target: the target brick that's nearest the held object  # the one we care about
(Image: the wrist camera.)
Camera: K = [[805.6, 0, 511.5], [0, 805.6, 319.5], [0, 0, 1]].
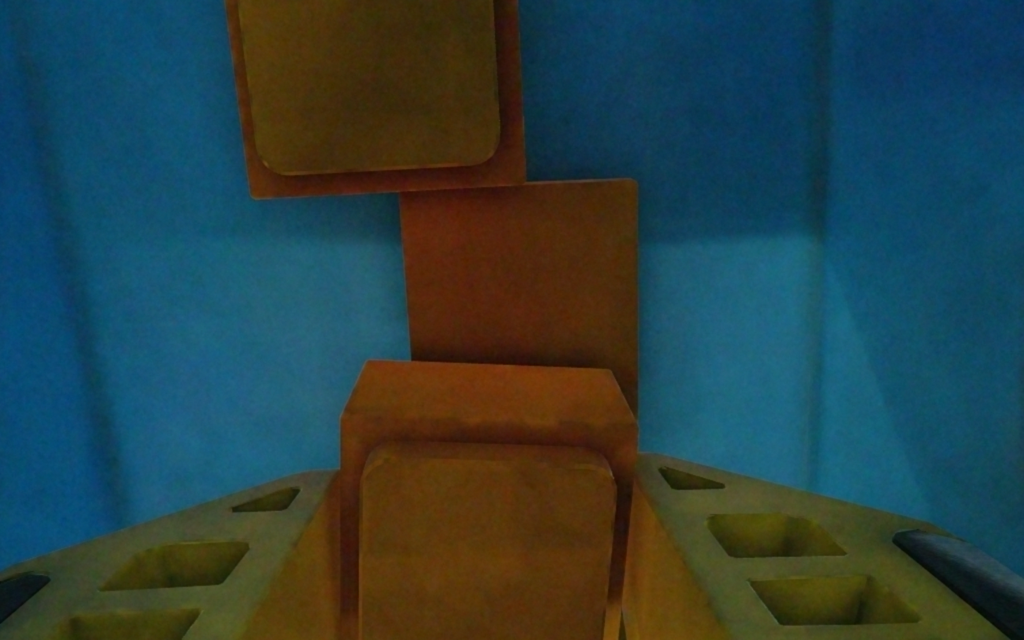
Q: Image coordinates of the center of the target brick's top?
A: (526, 411)
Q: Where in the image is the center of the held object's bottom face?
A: (484, 477)
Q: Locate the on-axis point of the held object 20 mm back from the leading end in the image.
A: (484, 557)
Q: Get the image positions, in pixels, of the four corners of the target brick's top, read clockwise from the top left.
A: (397, 188), (639, 178), (639, 605), (428, 614)
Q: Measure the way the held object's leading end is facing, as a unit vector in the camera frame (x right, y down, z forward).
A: [-0.04, -0.25, 0.97]
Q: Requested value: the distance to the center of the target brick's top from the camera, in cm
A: 11.6 cm
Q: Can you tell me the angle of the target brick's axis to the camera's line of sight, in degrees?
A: 21°
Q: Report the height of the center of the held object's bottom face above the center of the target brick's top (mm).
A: 8.6 mm
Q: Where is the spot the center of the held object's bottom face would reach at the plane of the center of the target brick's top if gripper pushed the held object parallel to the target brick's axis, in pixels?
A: (485, 451)
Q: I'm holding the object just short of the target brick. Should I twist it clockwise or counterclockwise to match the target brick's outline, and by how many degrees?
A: Counterclockwise, 5 degrees.
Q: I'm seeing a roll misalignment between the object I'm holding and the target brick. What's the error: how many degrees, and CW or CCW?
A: 5° CW
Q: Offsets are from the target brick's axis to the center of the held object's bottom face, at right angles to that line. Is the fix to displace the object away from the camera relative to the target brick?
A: No
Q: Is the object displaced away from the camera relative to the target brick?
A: Yes
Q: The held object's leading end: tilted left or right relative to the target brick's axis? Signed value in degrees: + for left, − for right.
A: 1
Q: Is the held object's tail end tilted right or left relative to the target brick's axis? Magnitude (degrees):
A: Right, 1°
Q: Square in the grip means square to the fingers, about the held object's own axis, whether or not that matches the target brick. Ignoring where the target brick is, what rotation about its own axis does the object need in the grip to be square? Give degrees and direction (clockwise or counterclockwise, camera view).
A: 5° counterclockwise
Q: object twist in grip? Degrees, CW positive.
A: +5°
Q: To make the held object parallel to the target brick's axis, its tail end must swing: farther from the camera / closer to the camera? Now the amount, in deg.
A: 0°
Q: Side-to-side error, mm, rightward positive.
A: -6.0 mm
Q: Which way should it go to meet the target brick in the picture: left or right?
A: Right
